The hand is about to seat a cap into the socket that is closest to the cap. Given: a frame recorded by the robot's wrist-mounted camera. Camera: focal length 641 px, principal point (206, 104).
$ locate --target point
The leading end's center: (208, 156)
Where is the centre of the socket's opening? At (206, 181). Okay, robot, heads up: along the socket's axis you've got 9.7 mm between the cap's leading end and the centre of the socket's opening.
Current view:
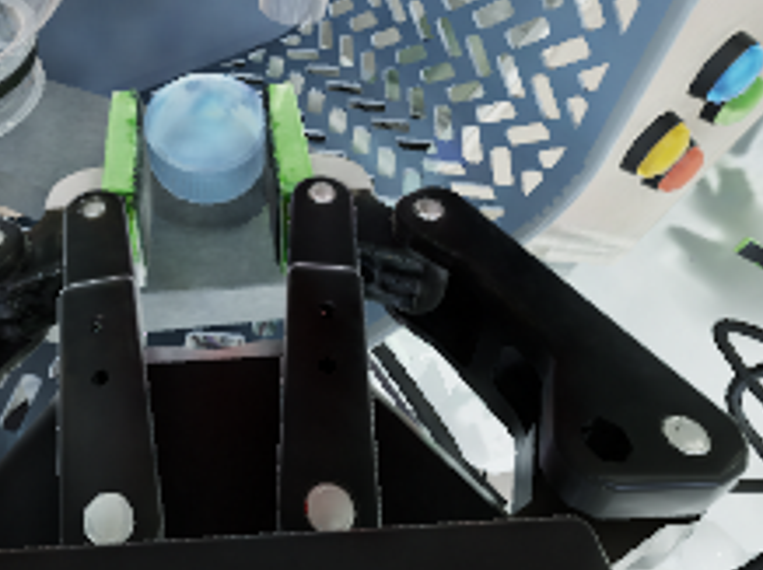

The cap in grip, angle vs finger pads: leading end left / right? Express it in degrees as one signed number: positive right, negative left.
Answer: -1.4

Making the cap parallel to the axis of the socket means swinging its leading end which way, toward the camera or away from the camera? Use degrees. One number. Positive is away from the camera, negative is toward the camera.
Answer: -12.3

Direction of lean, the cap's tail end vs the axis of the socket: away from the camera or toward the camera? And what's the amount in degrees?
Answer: toward, 12.3 degrees

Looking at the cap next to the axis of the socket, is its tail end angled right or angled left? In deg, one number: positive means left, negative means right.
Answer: 3.0

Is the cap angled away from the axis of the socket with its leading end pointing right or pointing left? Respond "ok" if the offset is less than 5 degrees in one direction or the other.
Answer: ok

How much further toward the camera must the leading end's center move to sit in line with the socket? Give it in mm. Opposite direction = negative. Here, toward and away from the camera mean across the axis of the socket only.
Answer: 0

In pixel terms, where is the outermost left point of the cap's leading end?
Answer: (152, 155)

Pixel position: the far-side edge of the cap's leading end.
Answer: (209, 112)

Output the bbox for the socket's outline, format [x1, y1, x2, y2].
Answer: [142, 138, 270, 232]

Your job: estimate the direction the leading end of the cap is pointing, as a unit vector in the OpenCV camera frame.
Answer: [0.02, 0.62, 0.79]

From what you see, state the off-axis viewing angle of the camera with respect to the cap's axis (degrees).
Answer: 33.4 degrees

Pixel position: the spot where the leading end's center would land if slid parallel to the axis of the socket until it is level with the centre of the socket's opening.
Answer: (206, 182)
